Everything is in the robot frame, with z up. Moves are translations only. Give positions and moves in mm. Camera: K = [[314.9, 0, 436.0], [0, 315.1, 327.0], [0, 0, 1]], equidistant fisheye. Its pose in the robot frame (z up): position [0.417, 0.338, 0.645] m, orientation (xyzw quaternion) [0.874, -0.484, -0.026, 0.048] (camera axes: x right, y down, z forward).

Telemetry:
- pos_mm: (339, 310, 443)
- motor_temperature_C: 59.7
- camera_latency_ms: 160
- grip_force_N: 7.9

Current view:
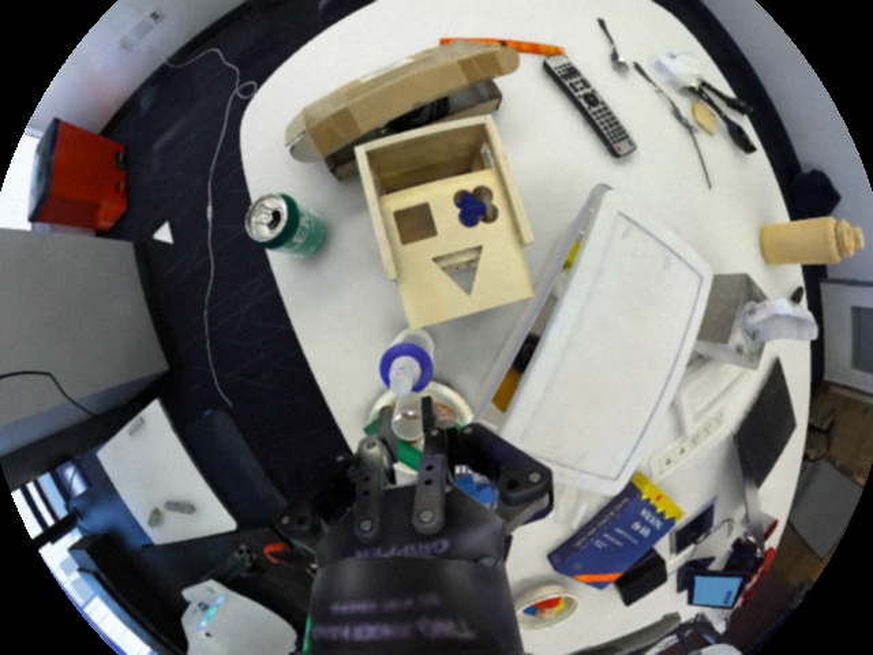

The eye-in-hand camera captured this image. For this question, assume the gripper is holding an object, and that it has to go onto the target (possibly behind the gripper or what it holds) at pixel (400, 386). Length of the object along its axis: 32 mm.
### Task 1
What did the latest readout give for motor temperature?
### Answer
59.7 C

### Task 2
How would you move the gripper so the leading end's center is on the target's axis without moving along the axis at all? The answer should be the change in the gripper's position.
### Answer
(3, 14, 0)
